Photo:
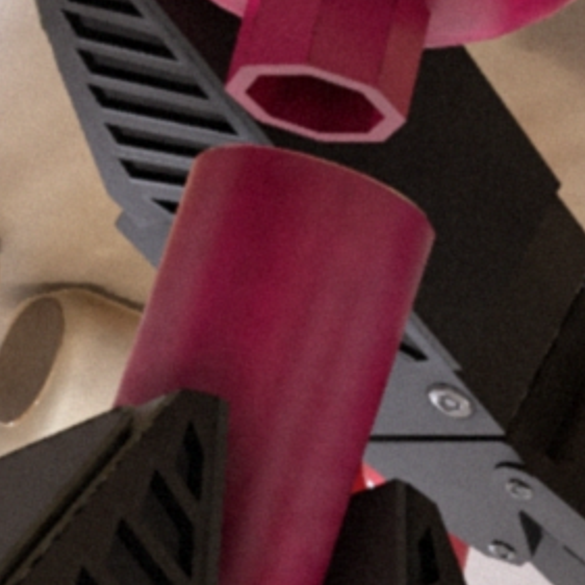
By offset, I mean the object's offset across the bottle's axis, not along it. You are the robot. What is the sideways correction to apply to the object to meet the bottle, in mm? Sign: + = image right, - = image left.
-1.6 mm
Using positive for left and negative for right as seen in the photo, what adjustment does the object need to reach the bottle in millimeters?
+1.6 mm
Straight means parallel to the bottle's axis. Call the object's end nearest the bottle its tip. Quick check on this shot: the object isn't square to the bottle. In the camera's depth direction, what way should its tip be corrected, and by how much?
Away from the camera, 4.2°
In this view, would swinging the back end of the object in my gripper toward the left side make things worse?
Yes
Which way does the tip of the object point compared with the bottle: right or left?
Right
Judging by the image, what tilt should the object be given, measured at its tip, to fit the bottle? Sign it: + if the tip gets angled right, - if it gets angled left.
-4.1°
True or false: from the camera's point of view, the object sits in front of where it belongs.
True
